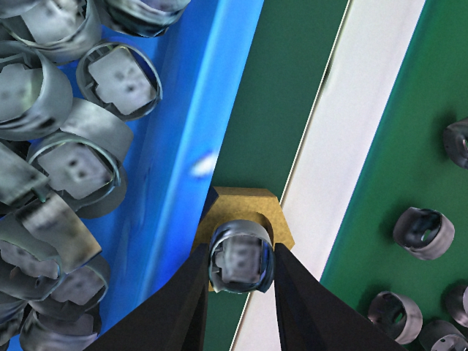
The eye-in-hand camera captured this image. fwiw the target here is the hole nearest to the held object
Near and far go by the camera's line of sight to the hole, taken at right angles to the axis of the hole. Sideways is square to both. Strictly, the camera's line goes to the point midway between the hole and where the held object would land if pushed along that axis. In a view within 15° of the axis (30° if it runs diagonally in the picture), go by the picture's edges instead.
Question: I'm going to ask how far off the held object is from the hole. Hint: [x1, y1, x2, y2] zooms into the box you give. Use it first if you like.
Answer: [150, 170, 300, 320]
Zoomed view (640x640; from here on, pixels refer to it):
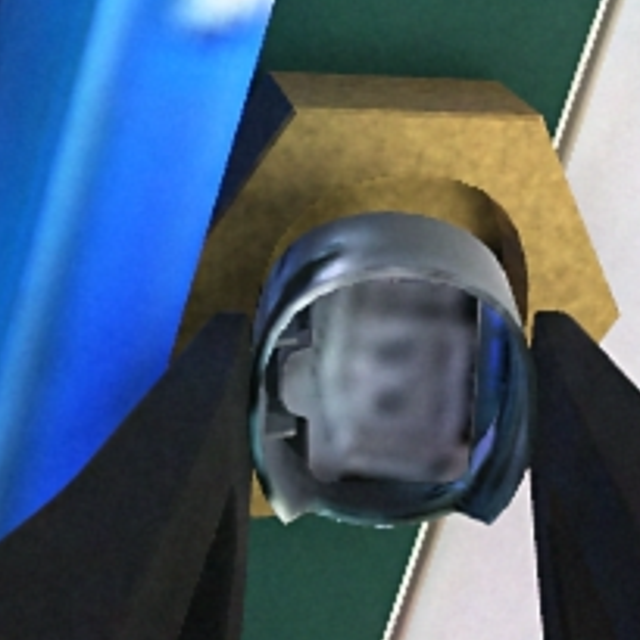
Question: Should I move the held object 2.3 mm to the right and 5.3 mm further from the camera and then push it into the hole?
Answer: Not yet. Swing the held object's back end 10.7° to the right and 7.2° further from the camera, pivoting on its leading end. Then make that move, and guide it straight in.
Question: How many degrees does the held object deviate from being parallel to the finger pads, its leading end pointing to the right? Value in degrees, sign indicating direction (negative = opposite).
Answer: -3.0
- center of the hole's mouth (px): (395, 321)
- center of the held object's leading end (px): (384, 347)
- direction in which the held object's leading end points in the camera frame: [-0.04, -0.23, 0.97]
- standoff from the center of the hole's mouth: 11.6 mm
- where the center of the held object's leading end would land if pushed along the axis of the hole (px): (354, 294)
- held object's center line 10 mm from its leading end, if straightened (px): (416, 402)
